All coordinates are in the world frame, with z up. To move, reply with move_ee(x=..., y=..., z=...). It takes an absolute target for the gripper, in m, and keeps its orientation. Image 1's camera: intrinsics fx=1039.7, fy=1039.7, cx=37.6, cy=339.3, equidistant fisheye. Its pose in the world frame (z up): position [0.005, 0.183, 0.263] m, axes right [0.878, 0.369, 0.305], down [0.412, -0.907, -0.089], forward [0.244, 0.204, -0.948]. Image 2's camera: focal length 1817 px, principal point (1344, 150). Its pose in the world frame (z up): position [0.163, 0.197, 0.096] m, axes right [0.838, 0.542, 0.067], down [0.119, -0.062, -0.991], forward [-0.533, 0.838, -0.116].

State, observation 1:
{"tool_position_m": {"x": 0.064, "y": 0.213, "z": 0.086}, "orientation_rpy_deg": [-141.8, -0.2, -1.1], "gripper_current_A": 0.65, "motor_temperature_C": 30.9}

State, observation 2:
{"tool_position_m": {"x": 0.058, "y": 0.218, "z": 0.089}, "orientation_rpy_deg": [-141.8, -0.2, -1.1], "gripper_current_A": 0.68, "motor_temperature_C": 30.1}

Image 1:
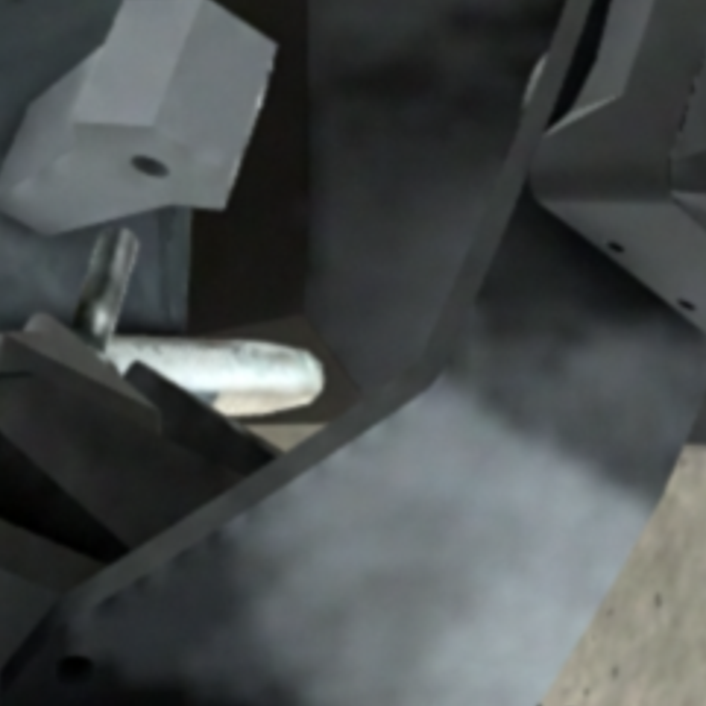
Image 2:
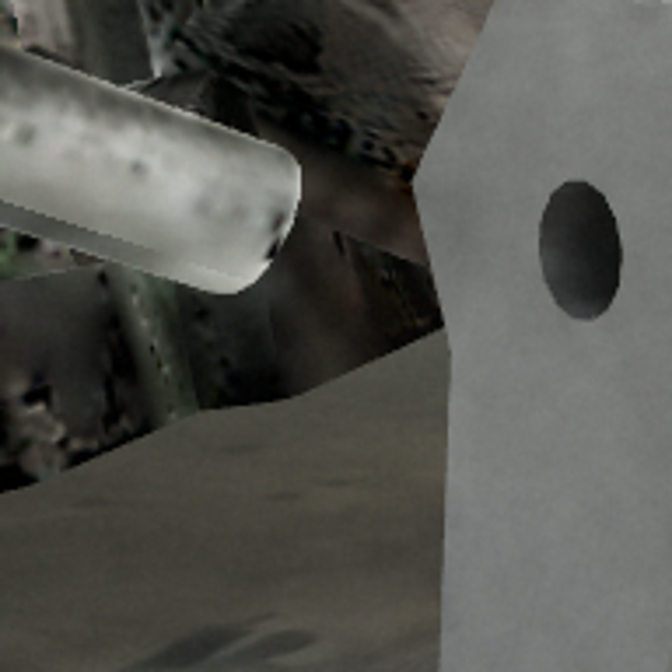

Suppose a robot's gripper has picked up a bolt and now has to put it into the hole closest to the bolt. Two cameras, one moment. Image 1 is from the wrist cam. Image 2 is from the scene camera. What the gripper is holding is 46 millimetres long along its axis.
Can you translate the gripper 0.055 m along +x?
move_ee(x=0.113, y=0.218, z=0.089)
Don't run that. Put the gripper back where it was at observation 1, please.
move_ee(x=0.064, y=0.213, z=0.086)
